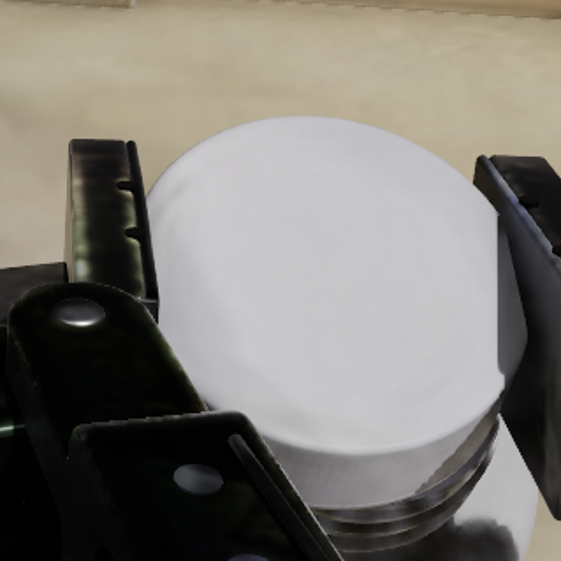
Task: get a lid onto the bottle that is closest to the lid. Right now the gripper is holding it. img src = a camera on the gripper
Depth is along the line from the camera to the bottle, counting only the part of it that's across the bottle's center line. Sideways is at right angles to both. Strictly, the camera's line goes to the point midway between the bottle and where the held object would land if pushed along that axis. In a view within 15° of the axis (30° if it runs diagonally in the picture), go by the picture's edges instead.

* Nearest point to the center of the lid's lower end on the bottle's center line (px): [390, 278]
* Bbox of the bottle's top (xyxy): [208, 230, 508, 508]
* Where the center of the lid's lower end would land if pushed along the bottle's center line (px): [283, 409]
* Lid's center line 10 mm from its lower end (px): [326, 276]
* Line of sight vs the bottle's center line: 28°
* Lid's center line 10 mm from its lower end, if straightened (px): [325, 283]
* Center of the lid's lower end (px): [310, 328]
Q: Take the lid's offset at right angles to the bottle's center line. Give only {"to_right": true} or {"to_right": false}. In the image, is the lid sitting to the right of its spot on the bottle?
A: {"to_right": false}
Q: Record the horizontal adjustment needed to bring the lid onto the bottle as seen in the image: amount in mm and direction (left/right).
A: 5.8 mm right
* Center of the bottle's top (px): [356, 361]
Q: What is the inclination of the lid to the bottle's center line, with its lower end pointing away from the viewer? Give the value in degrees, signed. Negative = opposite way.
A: -5
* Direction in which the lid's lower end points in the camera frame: [-0.02, 0.66, 0.75]
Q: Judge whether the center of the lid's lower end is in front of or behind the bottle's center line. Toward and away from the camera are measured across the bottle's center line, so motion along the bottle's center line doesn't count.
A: In front
